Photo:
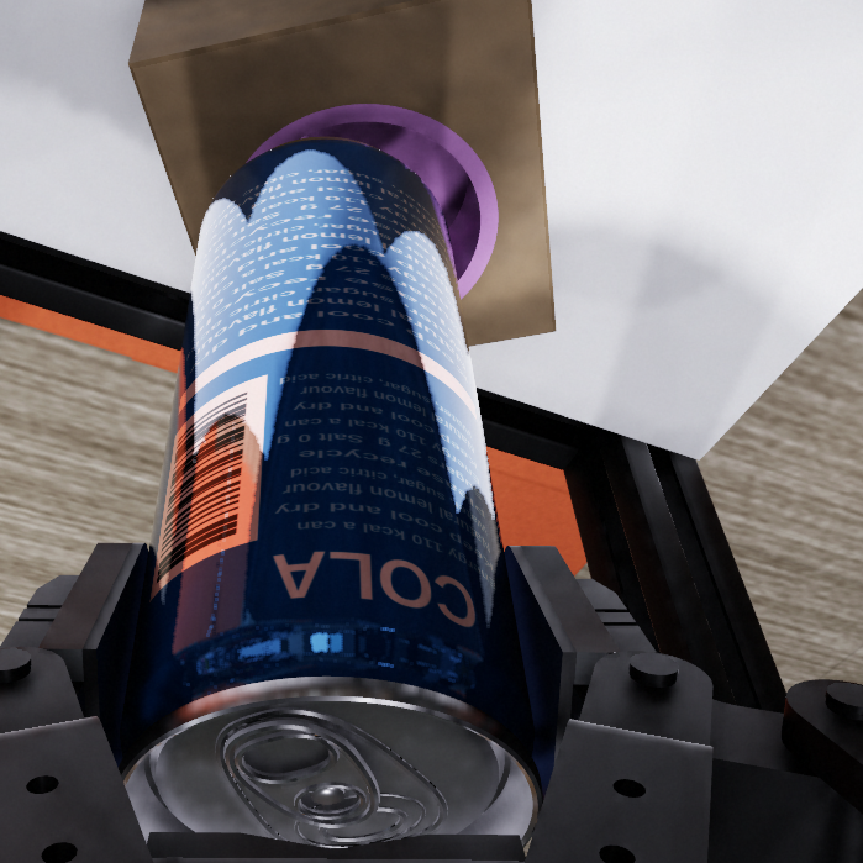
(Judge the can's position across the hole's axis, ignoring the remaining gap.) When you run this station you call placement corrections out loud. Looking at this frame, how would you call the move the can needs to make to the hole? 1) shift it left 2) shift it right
2
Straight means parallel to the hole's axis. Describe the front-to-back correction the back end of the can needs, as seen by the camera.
Leaning away from the camera
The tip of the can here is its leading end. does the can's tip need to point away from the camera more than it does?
no
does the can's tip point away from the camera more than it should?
yes
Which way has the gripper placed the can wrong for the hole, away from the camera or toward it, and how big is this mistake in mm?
Toward the camera, 9.1 mm.
